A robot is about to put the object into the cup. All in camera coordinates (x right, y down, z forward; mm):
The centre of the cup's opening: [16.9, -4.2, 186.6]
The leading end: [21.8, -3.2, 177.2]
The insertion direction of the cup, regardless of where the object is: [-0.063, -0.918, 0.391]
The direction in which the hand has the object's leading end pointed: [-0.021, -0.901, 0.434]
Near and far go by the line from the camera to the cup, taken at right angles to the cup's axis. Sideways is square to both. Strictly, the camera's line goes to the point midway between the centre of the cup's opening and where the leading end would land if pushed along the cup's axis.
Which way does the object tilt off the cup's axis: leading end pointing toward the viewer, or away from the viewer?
Away
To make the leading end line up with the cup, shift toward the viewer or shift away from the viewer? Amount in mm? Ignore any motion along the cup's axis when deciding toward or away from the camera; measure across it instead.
8 mm away
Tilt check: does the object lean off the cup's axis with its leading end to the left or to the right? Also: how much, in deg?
2° right
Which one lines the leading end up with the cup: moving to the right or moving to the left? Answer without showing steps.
Left
